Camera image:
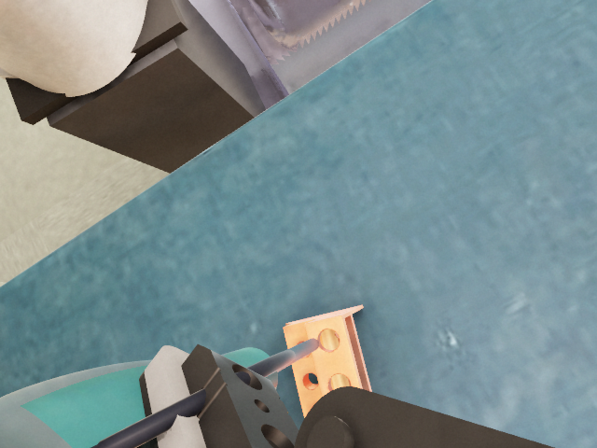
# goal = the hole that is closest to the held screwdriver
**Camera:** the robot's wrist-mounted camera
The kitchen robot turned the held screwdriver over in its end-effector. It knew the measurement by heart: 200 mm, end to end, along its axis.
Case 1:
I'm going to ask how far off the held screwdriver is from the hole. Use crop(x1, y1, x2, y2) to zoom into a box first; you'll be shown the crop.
crop(270, 290, 370, 390)
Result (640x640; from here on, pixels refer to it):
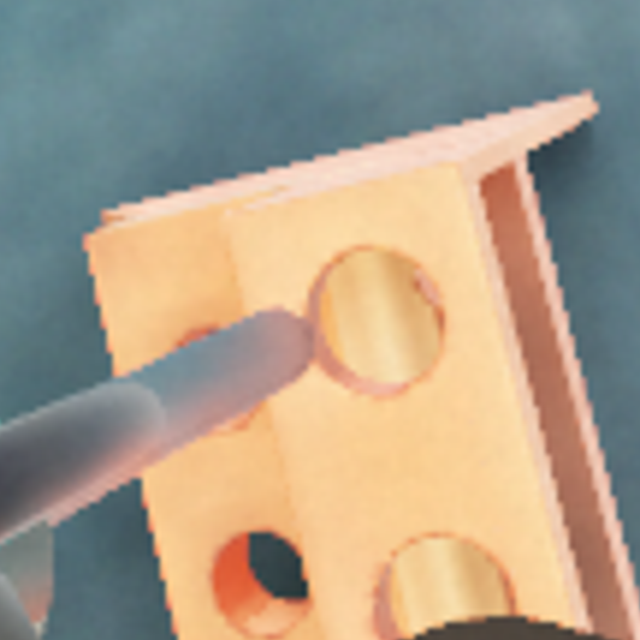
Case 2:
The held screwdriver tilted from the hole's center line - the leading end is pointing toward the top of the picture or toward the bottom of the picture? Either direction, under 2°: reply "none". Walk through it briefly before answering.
Leading end at (303, 333)
50 mm back along its center line: (124, 425)
If it were straight, that would be at (138, 437)
The difference has a component of 11.4 px toward the top of the picture
At about 16.58 px/mm, that's 11.4 / 16.58 = 0.7 mm
Its back end leans asin(0.7 / 50) = 1° that way, so its leading end points toward the bottom of the picture
=> none
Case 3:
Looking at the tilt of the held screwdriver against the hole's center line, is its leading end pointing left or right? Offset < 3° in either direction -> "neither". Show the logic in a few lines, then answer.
Leading end at (303, 333)
50 mm back along its center line: (124, 425)
If it were straight, that would be at (138, 437)
The difference has a component of 14.4 px left
At about 15.58 px/mm, that's 14.4 / 15.58 = 0.9 mm
Its back end leans asin(0.9 / 50) = 1° that way, so its leading end points right
=> neither
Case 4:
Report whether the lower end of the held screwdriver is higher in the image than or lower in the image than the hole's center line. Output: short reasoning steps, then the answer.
Leading end at (303, 333), hole at (373, 322)
Gap along the axis ≈ 37.9 mm
Pushed straight in, it lands at (391, 277)
Its miss has a component of 46.0 px toward the top of the picture
Scale that way ≈ 11.65 px/mm
Offset = 46.0 / 11.65 = 3.9 mm
=> Higher
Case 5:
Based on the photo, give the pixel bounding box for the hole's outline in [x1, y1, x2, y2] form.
[303, 249, 442, 395]
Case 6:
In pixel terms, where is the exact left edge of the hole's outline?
(303, 320)
